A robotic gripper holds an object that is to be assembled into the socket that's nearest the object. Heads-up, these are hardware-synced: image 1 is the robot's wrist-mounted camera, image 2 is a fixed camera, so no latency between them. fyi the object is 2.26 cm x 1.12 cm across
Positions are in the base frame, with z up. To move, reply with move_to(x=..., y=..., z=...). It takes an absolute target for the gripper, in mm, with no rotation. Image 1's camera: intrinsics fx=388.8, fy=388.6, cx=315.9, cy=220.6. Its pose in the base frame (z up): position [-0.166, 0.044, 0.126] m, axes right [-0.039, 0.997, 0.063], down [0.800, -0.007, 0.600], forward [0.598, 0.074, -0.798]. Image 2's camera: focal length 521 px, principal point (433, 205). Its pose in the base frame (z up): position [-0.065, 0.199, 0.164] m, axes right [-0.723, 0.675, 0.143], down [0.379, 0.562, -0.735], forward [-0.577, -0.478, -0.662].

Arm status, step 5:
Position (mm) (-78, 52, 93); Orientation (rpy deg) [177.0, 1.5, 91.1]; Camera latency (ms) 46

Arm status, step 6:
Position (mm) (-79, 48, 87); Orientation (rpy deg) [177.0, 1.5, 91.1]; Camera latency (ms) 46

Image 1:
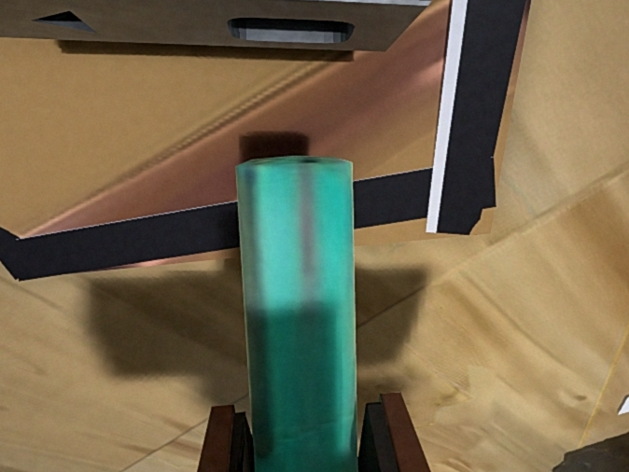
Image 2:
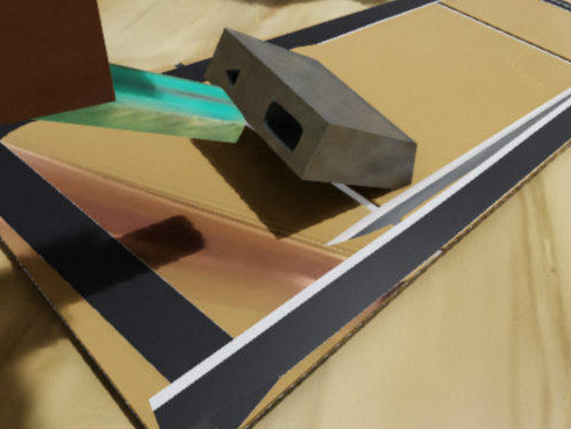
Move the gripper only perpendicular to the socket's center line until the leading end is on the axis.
move_to(x=-79, y=48, z=87)
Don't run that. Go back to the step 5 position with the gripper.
move_to(x=-78, y=52, z=93)
